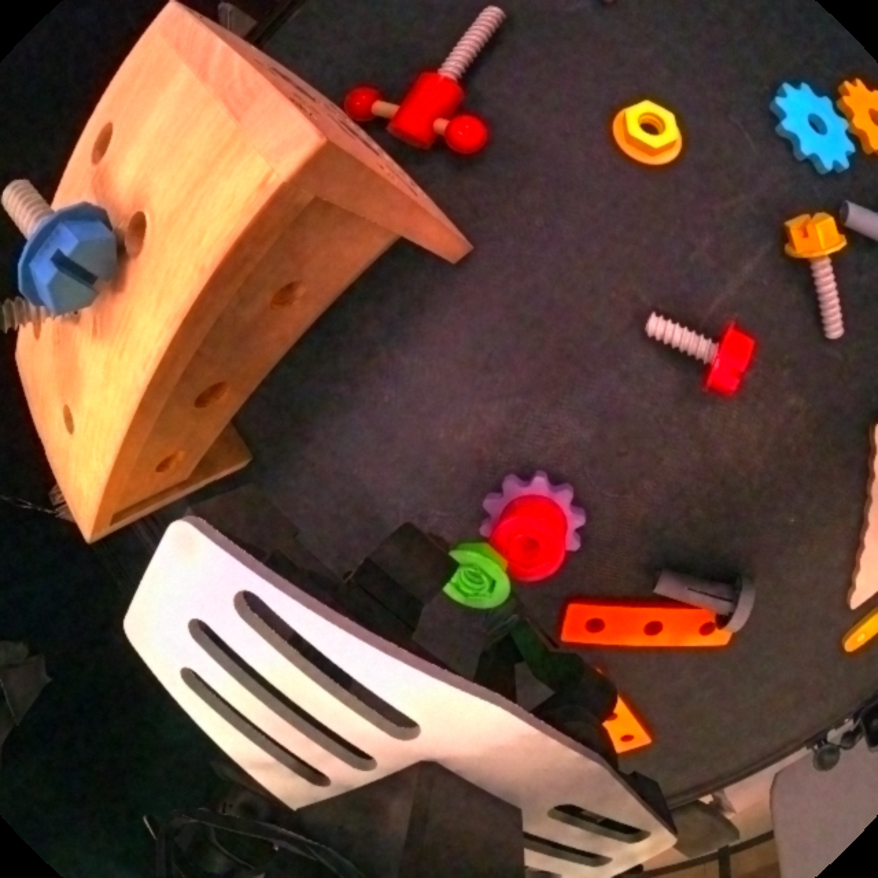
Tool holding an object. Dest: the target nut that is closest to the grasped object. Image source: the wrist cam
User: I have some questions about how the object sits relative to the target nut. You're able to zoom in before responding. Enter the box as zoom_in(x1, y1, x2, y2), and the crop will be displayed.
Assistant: zoom_in(340, 420, 580, 660)
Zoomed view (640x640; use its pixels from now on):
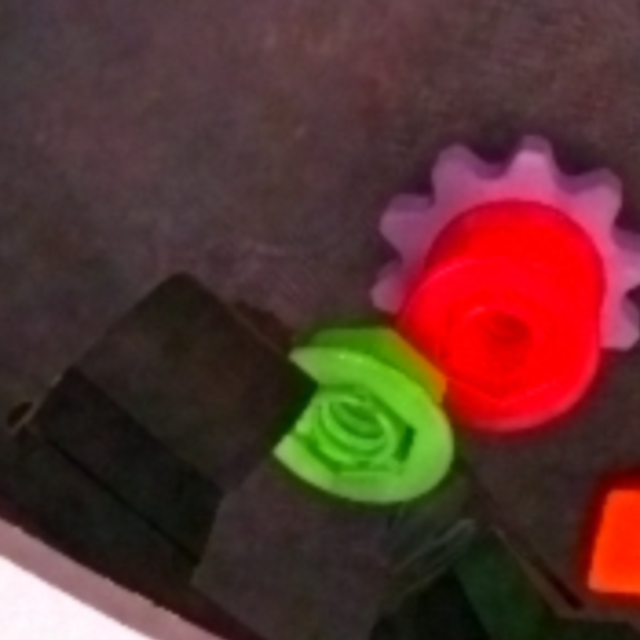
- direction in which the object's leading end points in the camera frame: [0.40, -0.41, 0.82]
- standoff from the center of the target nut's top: 2.5 mm

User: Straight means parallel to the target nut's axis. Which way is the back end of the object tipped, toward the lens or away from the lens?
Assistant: Away from the lens

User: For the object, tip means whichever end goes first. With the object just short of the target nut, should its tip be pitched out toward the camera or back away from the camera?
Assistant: Back away from the camera

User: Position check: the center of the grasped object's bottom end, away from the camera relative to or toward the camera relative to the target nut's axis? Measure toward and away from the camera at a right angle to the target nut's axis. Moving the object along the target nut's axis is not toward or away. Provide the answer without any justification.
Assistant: away

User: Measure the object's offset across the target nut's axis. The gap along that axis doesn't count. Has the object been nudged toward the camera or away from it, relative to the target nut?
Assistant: Away from it
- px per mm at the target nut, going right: 6.0
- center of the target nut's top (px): [496, 347]
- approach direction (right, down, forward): [0.30, -0.26, 0.92]
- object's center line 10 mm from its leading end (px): [353, 421]
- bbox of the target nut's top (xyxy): [393, 253, 601, 432]

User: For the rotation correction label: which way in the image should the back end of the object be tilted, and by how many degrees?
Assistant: Right, 4°

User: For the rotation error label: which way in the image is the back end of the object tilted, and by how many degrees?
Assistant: Left, 4°
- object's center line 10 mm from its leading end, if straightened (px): [360, 415]
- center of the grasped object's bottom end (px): [373, 382]
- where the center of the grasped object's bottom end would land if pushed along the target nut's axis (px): [376, 375]
